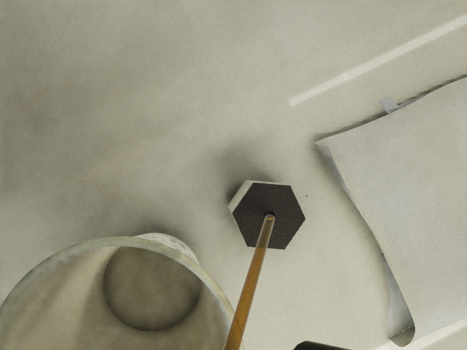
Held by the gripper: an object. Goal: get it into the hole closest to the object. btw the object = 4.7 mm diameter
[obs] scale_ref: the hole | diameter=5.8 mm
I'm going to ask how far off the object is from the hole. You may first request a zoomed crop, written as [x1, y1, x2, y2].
[220, 170, 320, 270]
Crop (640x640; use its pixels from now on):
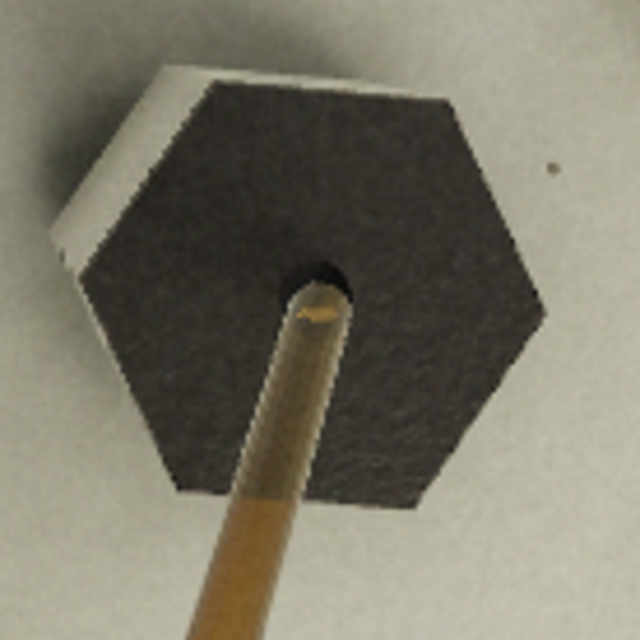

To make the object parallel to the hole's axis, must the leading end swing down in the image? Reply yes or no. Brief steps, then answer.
Leading end at (321, 307)
30 mm back along its center line: (267, 491)
If it were straight, that would be at (384, 355)
The difference has a component of 140.5 px down in the image
At about 14.76 px/mm, that's 140.5 / 14.76 = 9.5 mm
Its back end leans asin(9.5 / 30) = 18° that way, so its leading end points up in the image
Answer: Yes

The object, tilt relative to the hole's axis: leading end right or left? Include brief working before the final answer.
Leading end at (321, 307)
30 mm back along its center line: (267, 491)
If it were straight, that would be at (384, 355)
The difference has a component of 111.3 px left
At about 14.58 px/mm, that's 111.3 / 14.58 = 7.6 mm
Its back end leans asin(7.6 / 30) = 15° that way, so its leading end points right
Answer: Right

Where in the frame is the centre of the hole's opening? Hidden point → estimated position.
(314, 296)

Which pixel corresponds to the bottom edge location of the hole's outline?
(314, 333)

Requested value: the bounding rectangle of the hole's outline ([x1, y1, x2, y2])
[278, 259, 351, 333]

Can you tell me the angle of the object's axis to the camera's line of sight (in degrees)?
26

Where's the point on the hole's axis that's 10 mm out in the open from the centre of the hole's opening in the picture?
(333, 310)

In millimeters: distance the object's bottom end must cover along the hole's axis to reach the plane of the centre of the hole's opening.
Can't tell exactly when looking along the axis: about 0 to 9 mm. A look from the side would help.

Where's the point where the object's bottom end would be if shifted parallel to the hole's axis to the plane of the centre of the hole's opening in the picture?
(314, 301)
